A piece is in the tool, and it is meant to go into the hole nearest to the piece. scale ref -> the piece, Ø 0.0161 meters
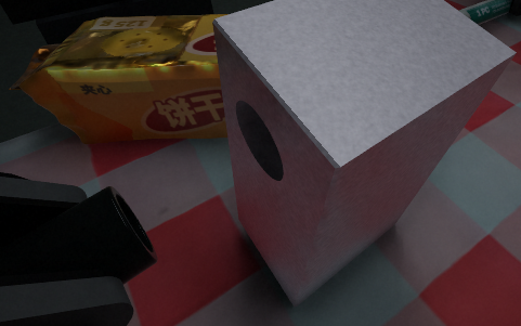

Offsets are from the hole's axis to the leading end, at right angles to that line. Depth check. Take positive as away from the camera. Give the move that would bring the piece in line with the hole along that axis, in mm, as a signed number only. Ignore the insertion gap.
-1.4
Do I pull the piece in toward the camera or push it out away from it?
Pull it in toward the camera, 1.4 mm.
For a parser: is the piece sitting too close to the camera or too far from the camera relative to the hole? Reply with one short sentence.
It is too far from the camera.
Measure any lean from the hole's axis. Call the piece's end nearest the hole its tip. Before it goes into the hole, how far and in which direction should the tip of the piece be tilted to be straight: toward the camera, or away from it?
2° away from the camera
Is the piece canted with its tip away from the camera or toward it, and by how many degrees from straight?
Tip toward the camera, 2°
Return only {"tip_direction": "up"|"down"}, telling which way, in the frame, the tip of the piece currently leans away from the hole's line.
{"tip_direction": "up"}
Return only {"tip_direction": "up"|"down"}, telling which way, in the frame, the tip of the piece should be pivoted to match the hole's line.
{"tip_direction": "down"}
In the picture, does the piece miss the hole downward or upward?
It misses downward in the picture.
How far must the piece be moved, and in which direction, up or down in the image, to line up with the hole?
2.7 mm up
